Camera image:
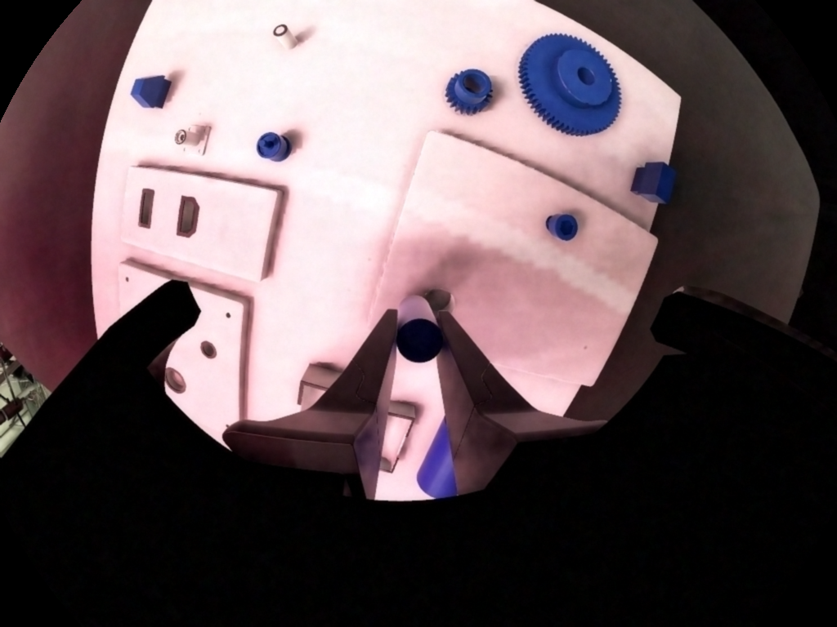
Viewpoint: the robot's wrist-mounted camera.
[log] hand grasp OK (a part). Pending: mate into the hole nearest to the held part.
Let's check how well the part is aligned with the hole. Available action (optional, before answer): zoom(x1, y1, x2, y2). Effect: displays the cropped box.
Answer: zoom(330, 260, 470, 400)
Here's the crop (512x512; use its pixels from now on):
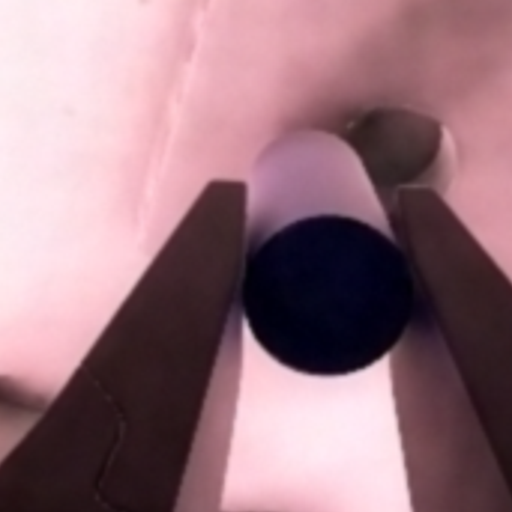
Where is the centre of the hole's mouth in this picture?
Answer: [395, 163]
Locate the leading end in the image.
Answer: [307, 187]
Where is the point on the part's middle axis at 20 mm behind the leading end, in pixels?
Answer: [313, 222]
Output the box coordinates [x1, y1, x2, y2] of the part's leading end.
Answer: [248, 129, 366, 244]
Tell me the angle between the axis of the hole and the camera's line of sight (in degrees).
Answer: 20
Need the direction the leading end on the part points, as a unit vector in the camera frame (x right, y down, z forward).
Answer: [-0.05, -0.21, 0.98]
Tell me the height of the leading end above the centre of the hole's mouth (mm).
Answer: 4.8
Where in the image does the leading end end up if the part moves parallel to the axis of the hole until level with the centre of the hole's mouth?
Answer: [306, 175]
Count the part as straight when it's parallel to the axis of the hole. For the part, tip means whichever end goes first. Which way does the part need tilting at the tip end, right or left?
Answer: Right
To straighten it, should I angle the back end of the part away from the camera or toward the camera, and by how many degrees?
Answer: Away from the camera, 8 degrees
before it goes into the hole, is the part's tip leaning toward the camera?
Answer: no
